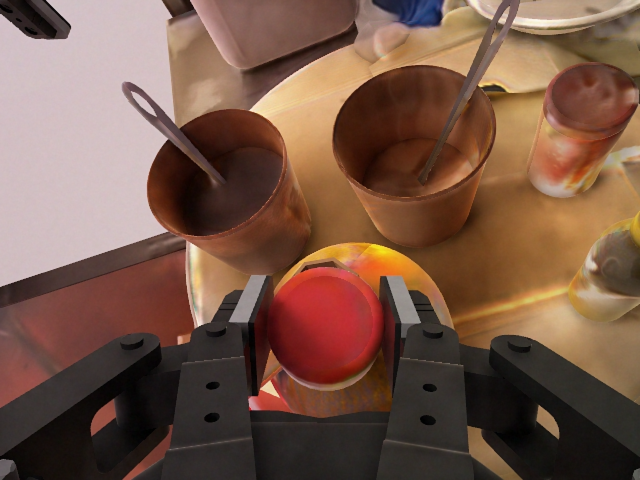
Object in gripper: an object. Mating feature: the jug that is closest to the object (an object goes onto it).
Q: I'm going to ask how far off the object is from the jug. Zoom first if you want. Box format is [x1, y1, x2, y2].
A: [140, 140, 480, 480]
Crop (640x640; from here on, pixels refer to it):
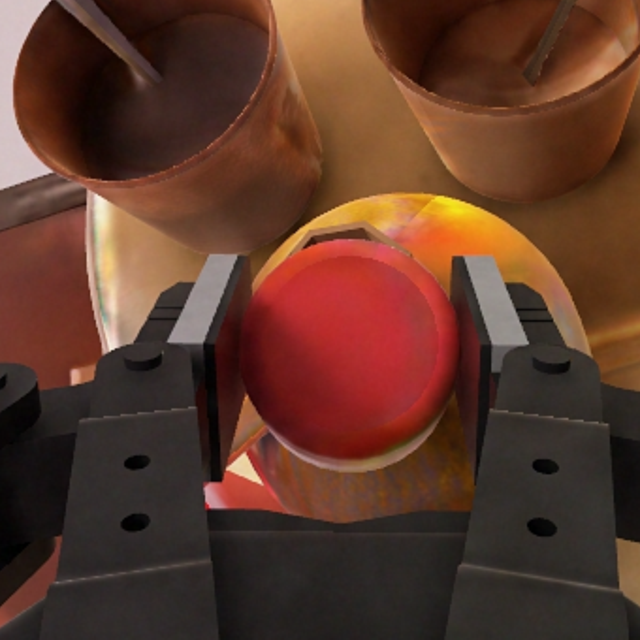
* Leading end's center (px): [351, 368]
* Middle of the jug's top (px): [343, 292]
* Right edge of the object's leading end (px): [451, 368]
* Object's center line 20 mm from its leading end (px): [349, 342]
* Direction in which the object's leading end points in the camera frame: [0.02, 0.39, 0.92]
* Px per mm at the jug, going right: 5.0
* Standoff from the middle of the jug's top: 7.1 mm
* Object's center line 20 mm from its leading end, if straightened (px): [322, 342]
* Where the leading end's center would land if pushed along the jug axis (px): [359, 376]

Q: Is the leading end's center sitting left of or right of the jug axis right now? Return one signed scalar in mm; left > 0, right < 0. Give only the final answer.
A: -3.2

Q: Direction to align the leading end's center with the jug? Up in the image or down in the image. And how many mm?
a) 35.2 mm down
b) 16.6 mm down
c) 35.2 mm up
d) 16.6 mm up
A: d

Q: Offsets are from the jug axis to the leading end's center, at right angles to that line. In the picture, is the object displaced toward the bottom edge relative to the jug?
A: Yes
